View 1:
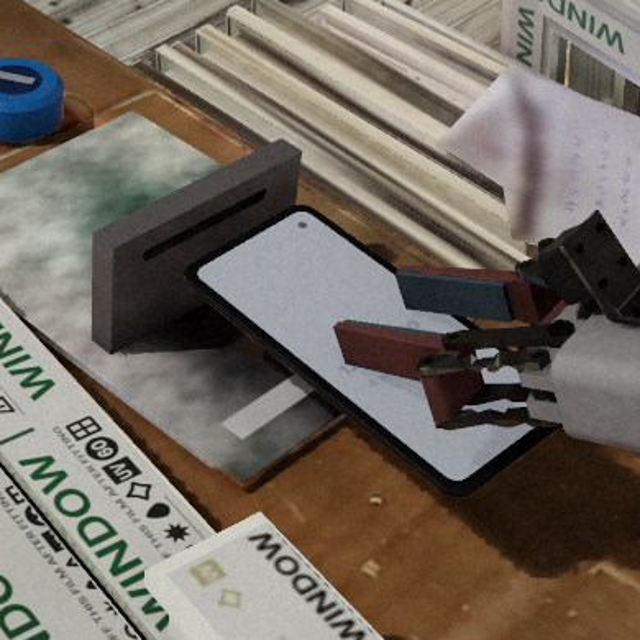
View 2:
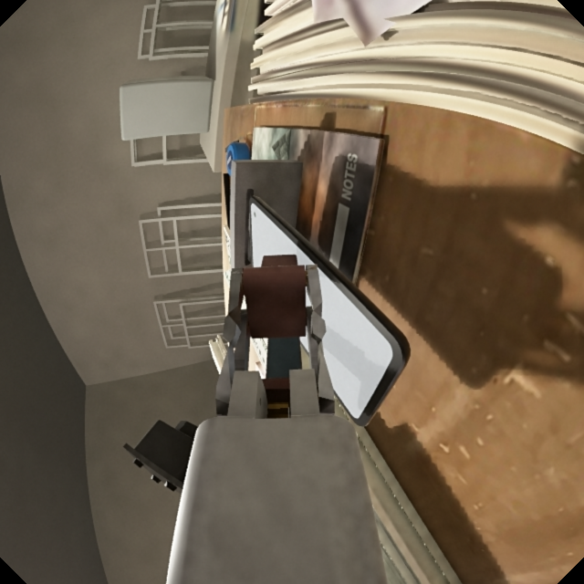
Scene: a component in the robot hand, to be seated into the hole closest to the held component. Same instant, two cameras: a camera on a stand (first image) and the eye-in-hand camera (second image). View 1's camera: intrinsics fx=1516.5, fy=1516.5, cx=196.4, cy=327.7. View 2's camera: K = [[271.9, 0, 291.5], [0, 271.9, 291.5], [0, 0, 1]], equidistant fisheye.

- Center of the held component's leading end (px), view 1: [239, 237]
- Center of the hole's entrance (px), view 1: [206, 224]
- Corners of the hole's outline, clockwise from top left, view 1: [143, 251], [266, 187], [265, 198], [143, 262]
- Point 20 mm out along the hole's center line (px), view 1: [234, 243]
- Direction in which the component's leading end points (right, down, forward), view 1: [-0.65, -0.54, 0.53]
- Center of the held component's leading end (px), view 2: [253, 234]
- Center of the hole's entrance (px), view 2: [248, 229]
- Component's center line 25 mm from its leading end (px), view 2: [263, 247]
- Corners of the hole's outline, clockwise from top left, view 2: [246, 188], [253, 188], [250, 264], [244, 265]
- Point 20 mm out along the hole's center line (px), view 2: [255, 237]
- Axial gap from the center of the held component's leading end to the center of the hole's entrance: 21 mm
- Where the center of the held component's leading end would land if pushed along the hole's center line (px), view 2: [246, 226]
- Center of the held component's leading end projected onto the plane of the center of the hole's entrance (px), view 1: [211, 218]

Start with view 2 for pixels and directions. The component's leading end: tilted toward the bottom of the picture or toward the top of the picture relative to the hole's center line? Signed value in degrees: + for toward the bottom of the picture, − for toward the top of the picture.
-2.5

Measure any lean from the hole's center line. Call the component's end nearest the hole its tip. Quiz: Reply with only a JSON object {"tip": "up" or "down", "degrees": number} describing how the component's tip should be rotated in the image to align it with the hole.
{"tip": "down", "degrees": 2.5}

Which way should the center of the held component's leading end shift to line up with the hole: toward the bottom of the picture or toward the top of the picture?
Down

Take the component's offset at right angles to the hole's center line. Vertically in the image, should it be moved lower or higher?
Lower

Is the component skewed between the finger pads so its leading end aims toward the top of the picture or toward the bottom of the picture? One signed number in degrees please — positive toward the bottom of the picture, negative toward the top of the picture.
-9.5

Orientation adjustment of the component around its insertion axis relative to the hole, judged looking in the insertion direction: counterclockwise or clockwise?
clockwise

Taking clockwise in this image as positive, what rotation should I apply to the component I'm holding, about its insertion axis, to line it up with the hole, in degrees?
+5.1°

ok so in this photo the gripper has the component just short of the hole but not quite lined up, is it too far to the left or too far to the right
too far to the left

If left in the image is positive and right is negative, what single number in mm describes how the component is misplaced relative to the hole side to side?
+2 mm

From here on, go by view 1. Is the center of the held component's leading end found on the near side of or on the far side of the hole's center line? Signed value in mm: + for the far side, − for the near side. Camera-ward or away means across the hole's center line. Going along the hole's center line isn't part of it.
0

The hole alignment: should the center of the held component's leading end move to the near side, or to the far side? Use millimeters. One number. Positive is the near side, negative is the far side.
0
